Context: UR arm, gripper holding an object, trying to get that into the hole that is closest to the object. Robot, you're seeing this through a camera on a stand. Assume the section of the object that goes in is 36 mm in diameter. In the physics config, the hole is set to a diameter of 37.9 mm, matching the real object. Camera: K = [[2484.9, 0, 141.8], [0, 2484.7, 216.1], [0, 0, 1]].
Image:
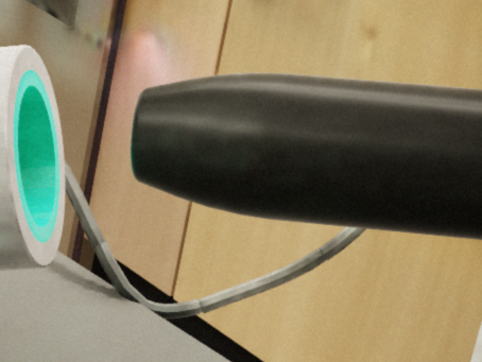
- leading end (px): [137, 134]
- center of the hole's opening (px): [37, 156]
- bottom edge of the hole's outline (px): [43, 227]
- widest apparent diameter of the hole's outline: 142 px
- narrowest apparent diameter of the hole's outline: 36 px
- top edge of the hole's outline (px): [31, 85]
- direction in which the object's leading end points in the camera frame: [-0.98, -0.09, 0.16]
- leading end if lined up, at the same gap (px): [135, 148]
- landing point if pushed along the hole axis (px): [40, 142]

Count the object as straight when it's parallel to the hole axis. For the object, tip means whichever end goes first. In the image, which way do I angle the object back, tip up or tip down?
Tip down

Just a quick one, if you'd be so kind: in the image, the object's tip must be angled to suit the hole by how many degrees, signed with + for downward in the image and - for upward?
+9.4°

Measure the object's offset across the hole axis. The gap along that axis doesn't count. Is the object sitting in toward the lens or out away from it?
out

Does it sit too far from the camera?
Yes.

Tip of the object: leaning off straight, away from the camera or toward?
Toward

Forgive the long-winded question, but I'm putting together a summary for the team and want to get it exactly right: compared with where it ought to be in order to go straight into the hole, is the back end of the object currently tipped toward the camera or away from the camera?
Away
